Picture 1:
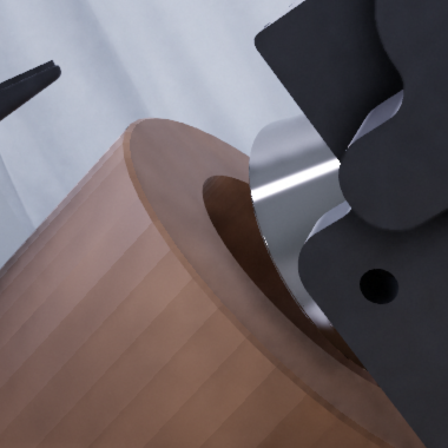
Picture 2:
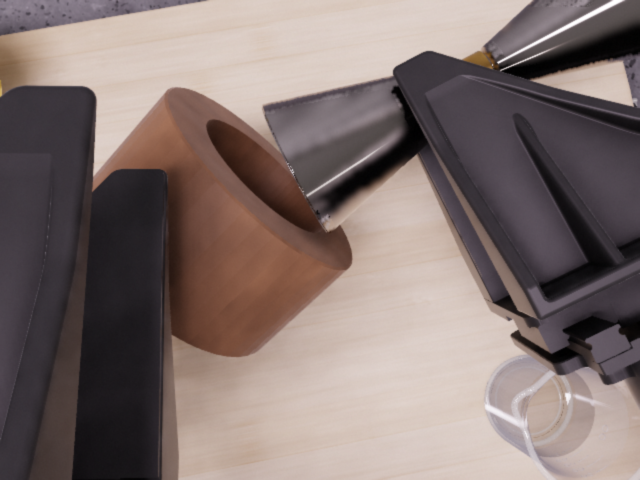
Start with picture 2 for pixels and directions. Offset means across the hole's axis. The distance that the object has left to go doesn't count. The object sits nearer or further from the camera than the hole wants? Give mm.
Nearer, 4 mm.

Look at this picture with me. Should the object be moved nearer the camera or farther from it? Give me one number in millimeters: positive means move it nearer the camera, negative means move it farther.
-4 mm

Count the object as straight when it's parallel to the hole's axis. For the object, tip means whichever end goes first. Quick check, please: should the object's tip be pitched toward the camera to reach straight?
No

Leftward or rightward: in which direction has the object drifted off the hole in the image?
Rightward

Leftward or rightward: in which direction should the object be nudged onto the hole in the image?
Leftward

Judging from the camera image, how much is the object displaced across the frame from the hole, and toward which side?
5 mm toward the right

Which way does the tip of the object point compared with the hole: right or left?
Left

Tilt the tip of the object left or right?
Right

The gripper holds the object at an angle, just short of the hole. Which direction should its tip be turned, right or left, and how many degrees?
Right, 18 degrees
